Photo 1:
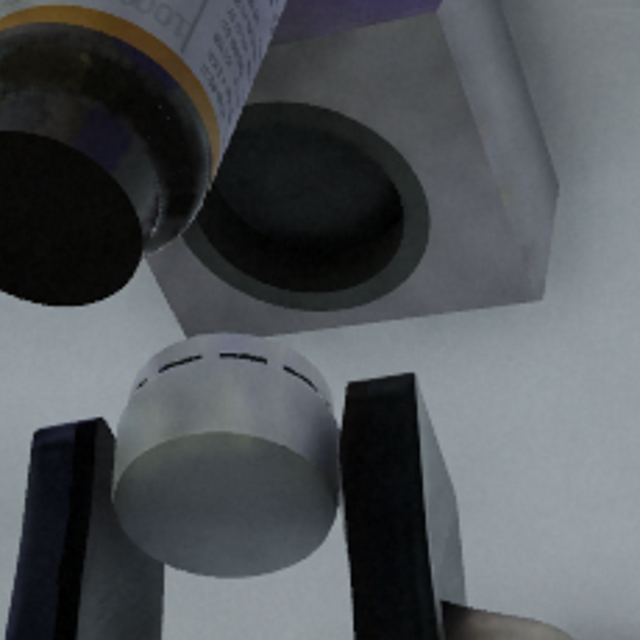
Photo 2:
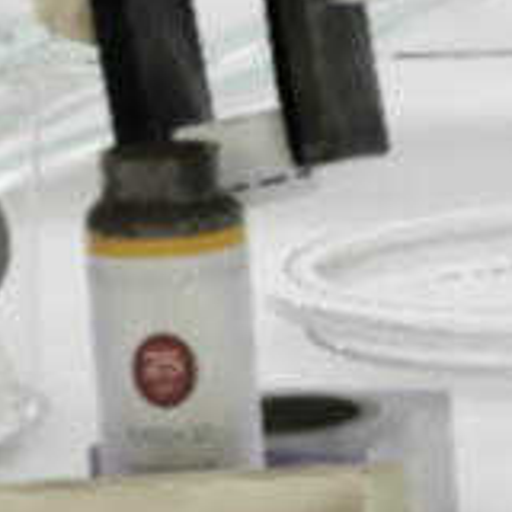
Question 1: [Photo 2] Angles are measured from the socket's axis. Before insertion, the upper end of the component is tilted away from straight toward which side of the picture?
Left
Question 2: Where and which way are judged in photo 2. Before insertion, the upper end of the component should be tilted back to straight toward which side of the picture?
Right
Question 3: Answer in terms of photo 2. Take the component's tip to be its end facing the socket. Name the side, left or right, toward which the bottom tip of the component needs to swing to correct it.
left
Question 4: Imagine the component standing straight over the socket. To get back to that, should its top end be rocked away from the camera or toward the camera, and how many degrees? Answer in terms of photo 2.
Toward the camera, 7 degrees.
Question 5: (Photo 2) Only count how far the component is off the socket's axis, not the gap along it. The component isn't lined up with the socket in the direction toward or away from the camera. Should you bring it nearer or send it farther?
Farther
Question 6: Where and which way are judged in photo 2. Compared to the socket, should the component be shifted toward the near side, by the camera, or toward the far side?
Toward the far side, 2 mm.
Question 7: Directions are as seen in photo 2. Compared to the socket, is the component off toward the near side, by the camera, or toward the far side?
Toward the near side, 2 mm.
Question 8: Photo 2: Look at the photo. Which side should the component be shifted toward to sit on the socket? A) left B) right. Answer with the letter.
B
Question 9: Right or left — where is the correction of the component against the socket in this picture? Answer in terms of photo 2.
Right
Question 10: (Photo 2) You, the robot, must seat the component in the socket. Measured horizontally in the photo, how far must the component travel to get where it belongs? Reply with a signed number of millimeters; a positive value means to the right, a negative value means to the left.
+2 mm
